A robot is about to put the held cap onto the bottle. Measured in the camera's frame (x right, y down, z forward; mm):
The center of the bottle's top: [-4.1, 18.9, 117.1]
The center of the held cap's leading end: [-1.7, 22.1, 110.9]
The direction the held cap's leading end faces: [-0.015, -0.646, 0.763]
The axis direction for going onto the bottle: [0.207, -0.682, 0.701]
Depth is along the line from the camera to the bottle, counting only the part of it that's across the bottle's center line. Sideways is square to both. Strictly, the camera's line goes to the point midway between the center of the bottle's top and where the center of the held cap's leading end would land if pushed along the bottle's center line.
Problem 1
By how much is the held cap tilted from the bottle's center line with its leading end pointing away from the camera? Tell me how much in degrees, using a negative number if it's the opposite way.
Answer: 6
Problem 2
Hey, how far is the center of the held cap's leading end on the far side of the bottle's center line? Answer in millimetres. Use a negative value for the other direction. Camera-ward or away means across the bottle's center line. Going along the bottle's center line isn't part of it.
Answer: -3
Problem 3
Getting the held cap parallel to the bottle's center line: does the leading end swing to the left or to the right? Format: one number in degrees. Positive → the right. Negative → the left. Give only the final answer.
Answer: 12
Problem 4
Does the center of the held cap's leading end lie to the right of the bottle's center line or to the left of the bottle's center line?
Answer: right
